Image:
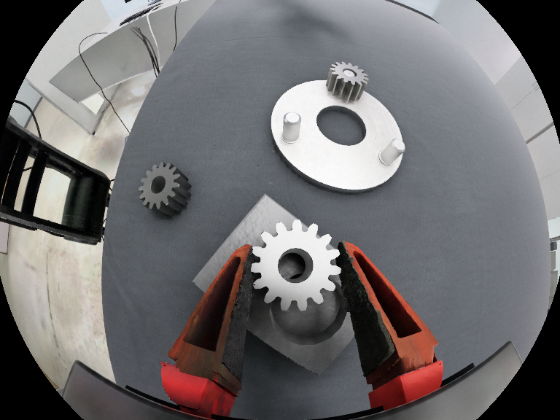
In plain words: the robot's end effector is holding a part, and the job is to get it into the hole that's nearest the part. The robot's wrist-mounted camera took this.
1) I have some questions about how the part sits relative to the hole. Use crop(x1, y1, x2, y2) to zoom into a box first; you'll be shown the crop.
crop(140, 70, 420, 350)
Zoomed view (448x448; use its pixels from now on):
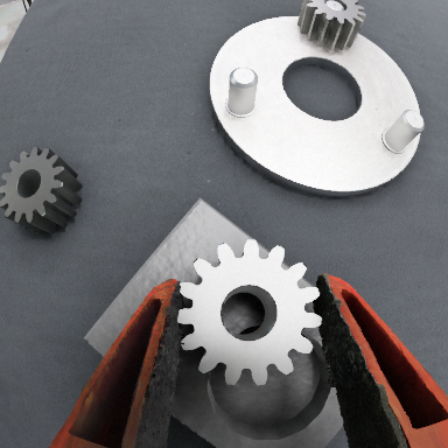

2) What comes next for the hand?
Move the part 10.2 mm to the right and 27.0 mm toward the bottom of the picture. Then push it straight in.
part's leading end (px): [243, 313]
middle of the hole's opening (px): [271, 384]
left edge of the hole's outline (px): [207, 385]
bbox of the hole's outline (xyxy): [208, 322, 331, 439]
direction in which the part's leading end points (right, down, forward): [0.00, 0.28, 0.96]
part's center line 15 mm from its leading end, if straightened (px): [246, 314]
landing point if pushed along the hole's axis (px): [243, 313]
